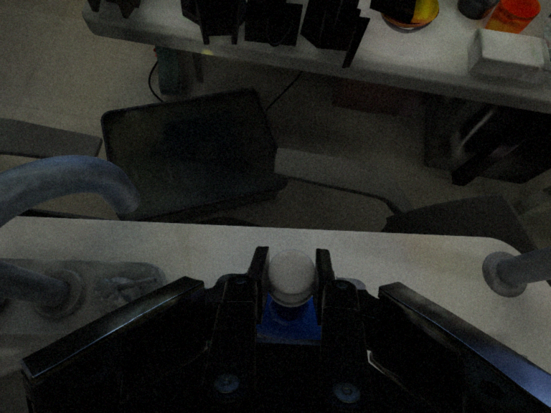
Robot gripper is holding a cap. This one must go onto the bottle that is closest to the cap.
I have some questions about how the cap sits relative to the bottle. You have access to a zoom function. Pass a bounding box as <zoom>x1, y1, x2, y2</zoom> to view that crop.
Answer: <zoom>230, 240, 380, 390</zoom>
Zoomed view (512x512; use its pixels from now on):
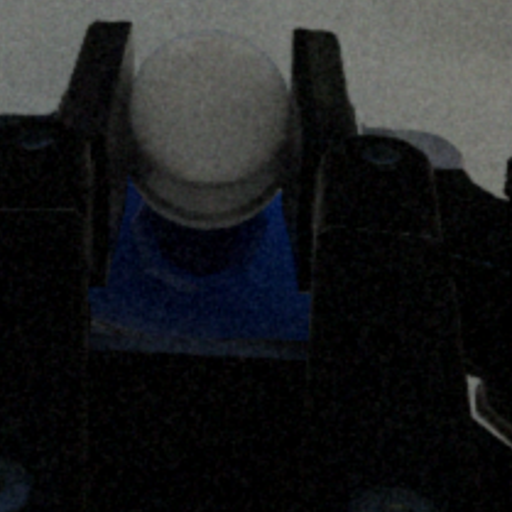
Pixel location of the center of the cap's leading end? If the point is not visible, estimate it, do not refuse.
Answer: (207, 141)
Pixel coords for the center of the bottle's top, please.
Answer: (203, 219)
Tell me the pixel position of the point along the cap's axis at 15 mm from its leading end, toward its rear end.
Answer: (208, 119)
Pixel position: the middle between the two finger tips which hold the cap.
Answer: (209, 91)
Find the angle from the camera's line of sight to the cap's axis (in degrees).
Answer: 11.9
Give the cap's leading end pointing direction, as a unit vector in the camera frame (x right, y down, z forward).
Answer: [0.03, 0.40, 0.91]
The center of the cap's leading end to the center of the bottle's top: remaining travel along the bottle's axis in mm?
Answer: Can't tell exactly from nearly end-on: about 10 to 30 mm. A side view would help.
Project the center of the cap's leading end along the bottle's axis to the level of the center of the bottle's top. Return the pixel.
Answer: (196, 153)
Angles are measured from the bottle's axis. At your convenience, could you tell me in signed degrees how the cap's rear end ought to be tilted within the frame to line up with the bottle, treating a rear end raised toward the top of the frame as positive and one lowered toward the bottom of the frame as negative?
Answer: -3.3°
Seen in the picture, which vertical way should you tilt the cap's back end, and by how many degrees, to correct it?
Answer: Down, 3.3°
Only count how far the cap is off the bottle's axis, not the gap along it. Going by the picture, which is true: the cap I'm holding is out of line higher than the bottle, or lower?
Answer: higher
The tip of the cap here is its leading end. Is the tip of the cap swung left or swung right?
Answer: It's swung right.
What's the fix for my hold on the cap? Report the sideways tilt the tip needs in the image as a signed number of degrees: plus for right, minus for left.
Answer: -7.5°
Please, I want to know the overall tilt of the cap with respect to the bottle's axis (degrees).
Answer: 8.2
